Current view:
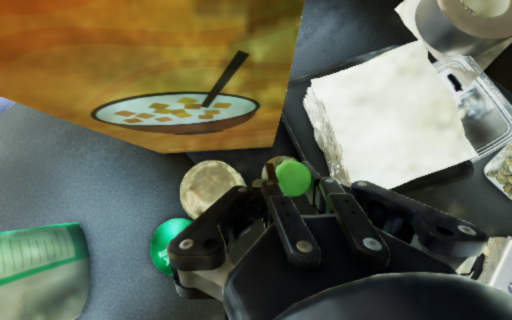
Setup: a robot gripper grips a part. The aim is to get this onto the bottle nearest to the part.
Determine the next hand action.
Tilt the part's rear end 3° to the left and 12° toward the top of the picture, pivoting on its leading end. Shift the part 6.7 mm toward the top of the picture. Then push it straight on.
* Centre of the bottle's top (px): [289, 169]
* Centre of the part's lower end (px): [289, 176]
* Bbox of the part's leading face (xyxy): [273, 160, 305, 192]
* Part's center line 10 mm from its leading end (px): [292, 178]
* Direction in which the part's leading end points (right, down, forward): [-0.02, -0.04, 1.00]
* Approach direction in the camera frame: [0.04, 0.17, 0.99]
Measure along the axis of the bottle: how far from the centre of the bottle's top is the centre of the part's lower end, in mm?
Can't tell exactly from nearly end-on: probably 0 to 17 mm. A look from the side would settle it.
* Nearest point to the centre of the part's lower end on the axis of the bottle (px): [290, 168]
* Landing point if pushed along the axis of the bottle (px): [289, 177]
